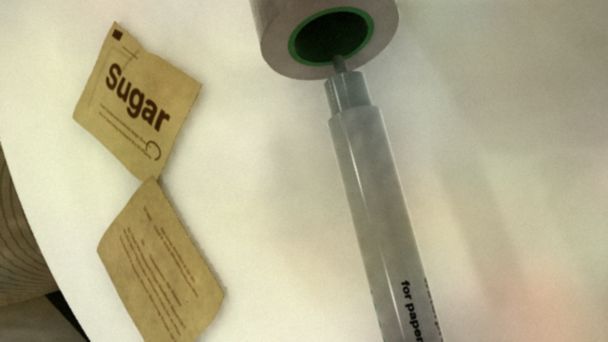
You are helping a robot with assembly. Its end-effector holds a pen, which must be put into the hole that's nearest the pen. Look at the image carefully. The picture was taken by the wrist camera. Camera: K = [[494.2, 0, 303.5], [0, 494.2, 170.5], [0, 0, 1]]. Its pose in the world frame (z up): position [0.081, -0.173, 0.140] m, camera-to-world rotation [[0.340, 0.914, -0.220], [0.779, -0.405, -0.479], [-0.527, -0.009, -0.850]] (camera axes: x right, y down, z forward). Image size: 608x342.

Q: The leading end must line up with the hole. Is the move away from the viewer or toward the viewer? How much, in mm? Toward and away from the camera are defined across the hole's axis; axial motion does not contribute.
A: Toward, 4 mm

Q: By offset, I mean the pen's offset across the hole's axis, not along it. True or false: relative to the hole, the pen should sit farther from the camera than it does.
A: False

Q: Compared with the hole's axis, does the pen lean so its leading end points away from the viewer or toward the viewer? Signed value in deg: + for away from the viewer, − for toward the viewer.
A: -6

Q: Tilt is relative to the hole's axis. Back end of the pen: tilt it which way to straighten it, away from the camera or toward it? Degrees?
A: Toward the camera, 6°

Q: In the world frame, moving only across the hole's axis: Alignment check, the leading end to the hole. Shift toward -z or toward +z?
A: +z

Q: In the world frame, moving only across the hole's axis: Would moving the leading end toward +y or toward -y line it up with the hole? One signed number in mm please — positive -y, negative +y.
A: -1

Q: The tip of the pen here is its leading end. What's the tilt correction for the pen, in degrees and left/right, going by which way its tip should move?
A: 2° left

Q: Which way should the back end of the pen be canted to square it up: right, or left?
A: It should be canted right.

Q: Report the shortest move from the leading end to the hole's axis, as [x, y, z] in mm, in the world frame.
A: [-0.7, 1.3, 3.3]

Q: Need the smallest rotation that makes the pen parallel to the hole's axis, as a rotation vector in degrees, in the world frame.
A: [-1, -5, 4]

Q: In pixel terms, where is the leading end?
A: (337, 55)

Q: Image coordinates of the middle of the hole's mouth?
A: (331, 38)

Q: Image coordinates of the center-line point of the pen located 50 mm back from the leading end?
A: (396, 278)

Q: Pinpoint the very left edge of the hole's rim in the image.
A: (295, 51)

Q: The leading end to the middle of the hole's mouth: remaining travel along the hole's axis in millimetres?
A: 2 mm

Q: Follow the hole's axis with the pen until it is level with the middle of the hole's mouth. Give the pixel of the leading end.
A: (334, 47)
